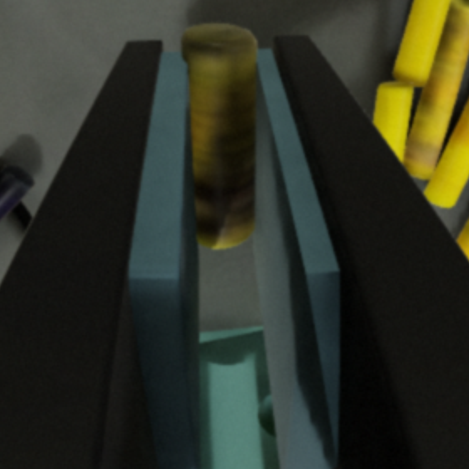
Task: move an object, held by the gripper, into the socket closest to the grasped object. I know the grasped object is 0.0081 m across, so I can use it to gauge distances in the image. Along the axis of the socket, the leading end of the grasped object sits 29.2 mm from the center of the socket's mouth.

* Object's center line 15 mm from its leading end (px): x=221, y=132
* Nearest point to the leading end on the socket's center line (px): x=296, y=273
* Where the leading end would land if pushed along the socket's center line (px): x=231, y=377
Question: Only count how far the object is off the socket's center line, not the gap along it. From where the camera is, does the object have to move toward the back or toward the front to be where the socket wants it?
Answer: front
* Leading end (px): x=223, y=236
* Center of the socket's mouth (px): x=290, y=413
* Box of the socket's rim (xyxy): [257, 388, 323, 439]
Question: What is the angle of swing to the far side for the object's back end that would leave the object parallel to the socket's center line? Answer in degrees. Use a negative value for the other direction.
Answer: -1
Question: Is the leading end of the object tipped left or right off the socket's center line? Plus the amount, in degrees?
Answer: Left, 2°
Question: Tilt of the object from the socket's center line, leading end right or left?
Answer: Left
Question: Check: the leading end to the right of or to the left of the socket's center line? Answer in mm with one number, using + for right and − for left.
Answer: -8.8
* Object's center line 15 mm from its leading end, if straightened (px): x=217, y=134
